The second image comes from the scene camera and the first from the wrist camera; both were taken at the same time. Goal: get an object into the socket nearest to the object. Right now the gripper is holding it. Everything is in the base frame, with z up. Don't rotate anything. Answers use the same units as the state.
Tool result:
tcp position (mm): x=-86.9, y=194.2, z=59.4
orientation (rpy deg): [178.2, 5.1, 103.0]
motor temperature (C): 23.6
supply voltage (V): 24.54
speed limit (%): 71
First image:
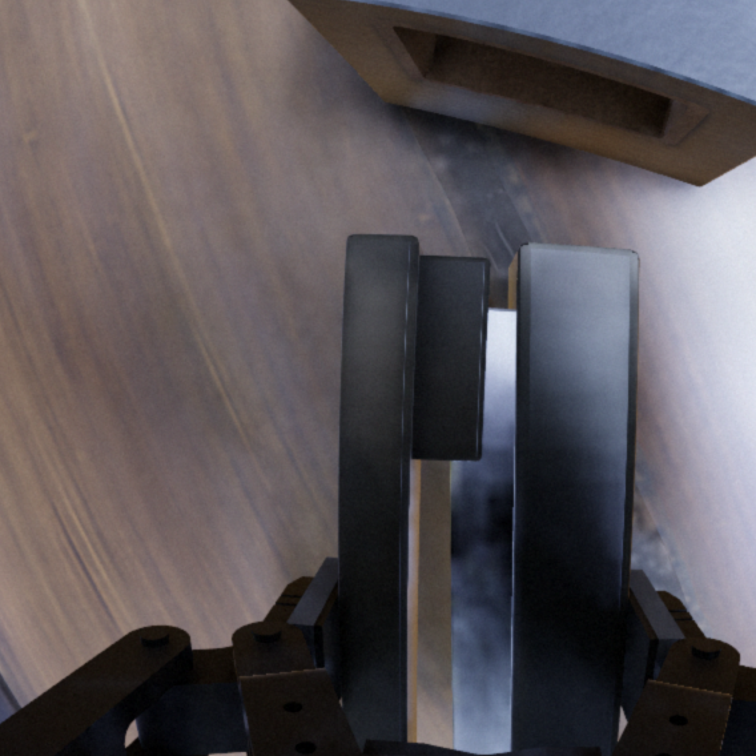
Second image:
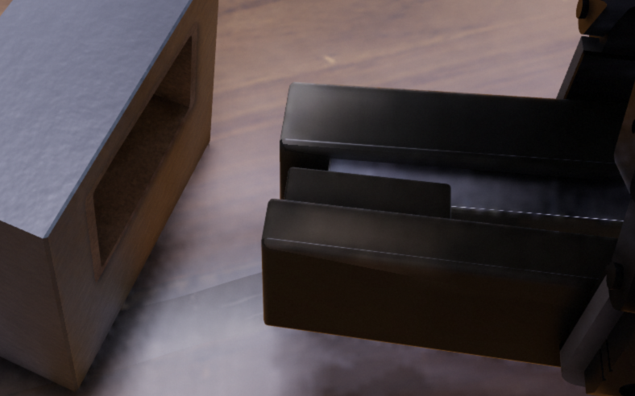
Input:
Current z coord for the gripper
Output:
59.4
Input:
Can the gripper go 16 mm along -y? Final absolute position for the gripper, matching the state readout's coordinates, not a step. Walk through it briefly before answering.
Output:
Now at x=-86.9, y=194.2, z=59.4
Move by x=0.0, y=-16.0, z=0.0
x: -86.9 + 0.0 = -86.9
y: 194.2 - 16.0 = 178.2
z: 59.4 + 0.0 = 59.4
Answer: x=-86.9, y=178.2, z=59.4
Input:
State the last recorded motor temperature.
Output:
23.6 C
